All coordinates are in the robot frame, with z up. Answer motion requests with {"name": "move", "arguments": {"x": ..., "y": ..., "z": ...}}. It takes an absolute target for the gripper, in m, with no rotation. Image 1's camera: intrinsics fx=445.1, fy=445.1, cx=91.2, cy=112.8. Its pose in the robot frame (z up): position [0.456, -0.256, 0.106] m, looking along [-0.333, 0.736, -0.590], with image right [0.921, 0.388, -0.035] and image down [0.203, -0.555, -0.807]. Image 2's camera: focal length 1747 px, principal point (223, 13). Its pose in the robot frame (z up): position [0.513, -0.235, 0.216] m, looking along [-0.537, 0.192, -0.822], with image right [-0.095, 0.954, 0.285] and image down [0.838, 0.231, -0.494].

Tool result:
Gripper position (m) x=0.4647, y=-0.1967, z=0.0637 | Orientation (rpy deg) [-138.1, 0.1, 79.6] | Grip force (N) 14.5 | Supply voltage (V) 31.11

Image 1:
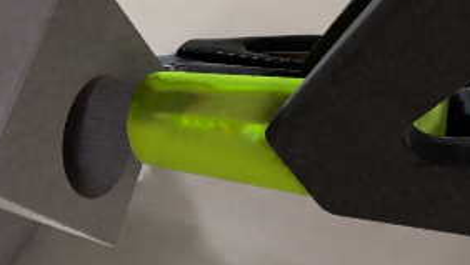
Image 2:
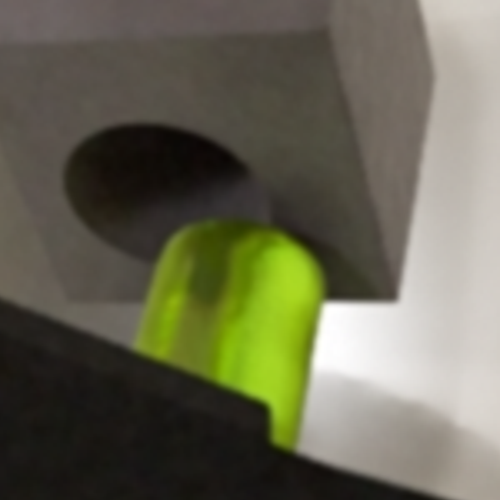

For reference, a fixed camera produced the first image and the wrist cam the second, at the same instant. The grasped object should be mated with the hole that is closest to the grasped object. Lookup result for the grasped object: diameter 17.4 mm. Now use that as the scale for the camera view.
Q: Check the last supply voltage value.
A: 31.11 V
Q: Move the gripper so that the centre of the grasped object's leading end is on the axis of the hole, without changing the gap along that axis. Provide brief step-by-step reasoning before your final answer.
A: Now at x=0.4647, y=-0.1967, z=0.0637
Move by x=-0.0023, y=-0.0100, z=0.0019
x: 0.4647 - 0.0023 = 0.4624
y: -0.1967 - 0.0100 = -0.2067
z: 0.0637 + 0.0019 = 0.0656
Final answer: {"name": "move", "arguments": {"x": 0.4624, "y": -0.2067, "z": 0.0656}}
